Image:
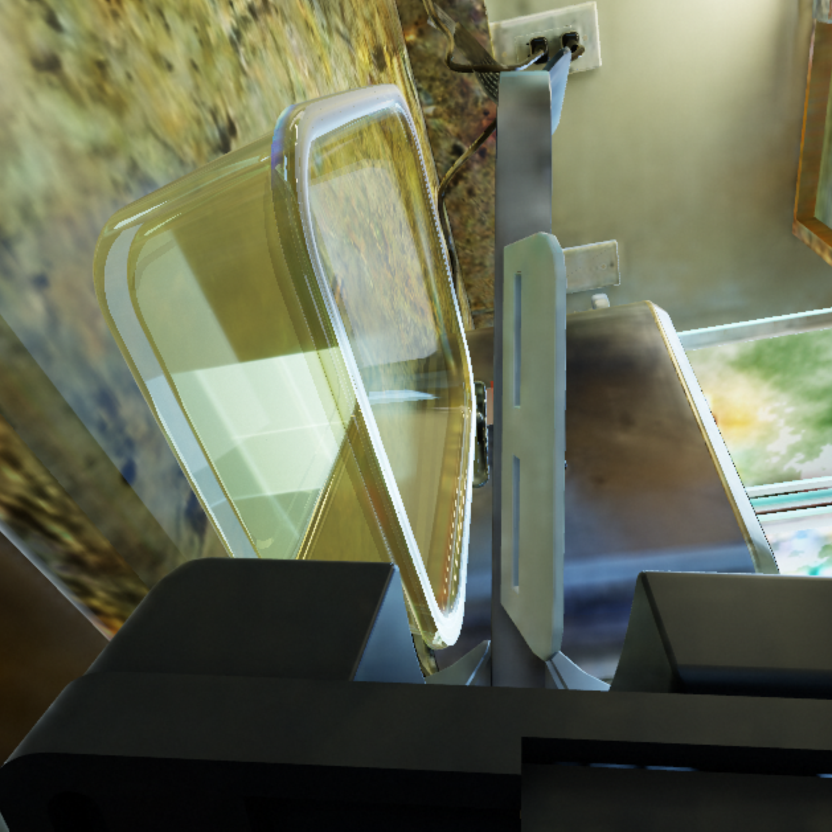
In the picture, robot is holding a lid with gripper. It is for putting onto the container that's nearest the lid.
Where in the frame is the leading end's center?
[504, 383]

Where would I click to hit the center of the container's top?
[426, 325]

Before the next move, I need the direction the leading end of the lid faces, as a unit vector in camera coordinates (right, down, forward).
[-1.00, -0.01, 0.05]

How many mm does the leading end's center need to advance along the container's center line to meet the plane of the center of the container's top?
23.8 mm

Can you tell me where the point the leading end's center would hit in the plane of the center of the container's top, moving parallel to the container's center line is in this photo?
[441, 393]

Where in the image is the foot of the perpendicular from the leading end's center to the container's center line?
[491, 314]

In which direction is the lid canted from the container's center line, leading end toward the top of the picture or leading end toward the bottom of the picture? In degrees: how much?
9.9° up

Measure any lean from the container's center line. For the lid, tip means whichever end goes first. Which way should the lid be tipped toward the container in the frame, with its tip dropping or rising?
dropping

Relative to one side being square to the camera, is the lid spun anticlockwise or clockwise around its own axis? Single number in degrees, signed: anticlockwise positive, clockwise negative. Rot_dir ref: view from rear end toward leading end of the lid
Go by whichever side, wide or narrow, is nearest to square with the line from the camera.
5.7

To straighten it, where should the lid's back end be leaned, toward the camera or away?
It should be leaned toward the camera.

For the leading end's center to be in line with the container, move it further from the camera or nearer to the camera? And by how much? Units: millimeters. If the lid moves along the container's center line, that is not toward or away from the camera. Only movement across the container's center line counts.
Can't tell exactly from this view: probably between 13.0 mm nearer and 3.0 mm nearer. A closer look or another angle would help.

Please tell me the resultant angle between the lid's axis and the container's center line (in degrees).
10.2
